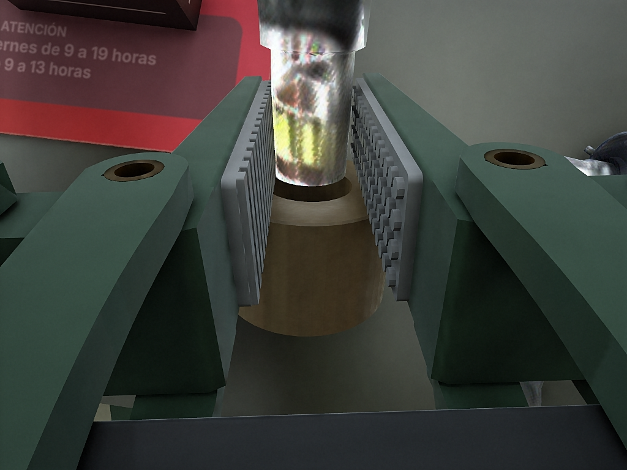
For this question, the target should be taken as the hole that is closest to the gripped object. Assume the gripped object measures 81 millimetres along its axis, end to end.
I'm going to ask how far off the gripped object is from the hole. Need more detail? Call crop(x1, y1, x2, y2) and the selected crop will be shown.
crop(160, 0, 510, 350)
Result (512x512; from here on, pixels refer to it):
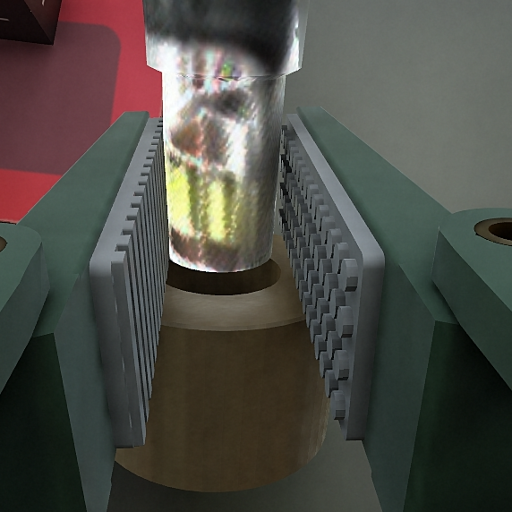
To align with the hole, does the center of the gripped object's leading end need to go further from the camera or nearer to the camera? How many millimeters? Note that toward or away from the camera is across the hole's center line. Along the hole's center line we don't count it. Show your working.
Leading end at (218, 251), hole at (216, 267)
Gap along the axis ≈ 6.0 mm
Pushed straight in, it lands at (217, 280)
Its miss has a component of 12.1 px nearer to the camera
Scale that way ≈ 1.93 px/mm
Offset = 12.1 / 1.93 = 6.3 mm
Answer: further, 6.3 mm
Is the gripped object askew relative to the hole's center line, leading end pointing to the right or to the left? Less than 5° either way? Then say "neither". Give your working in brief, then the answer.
Leading end at (218, 251)
30 mm back along its center line: (222, 82)
If it were straight, that would be at (224, 81)
The difference has a component of 1.8 px to the left
At about 5.98 px/mm, that's 1.8 / 5.98 = 0.3 mm
Its tail end leans asin(0.3 / 30) = 1° that way, so its leading end points to the right
Answer: neither
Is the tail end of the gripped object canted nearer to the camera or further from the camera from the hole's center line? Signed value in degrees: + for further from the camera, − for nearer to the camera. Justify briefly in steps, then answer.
Leading end at (218, 251)
30 mm back along its center line: (222, 82)
If it were straight, that would be at (224, 81)
The difference has a component of 0.3 px nearer to the camera
At about 0.7 px/mm, that's 0.3 / 0.7 = 0.4 mm
Its tail end leans asin(0.4 / 30) = 1° that way, so its leading end points further from the camera
Answer: -1
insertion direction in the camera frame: [-0.04, 0.87, 0.48]
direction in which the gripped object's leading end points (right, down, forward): [-0.03, 0.87, 0.50]
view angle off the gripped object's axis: 69°
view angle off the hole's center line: 68°
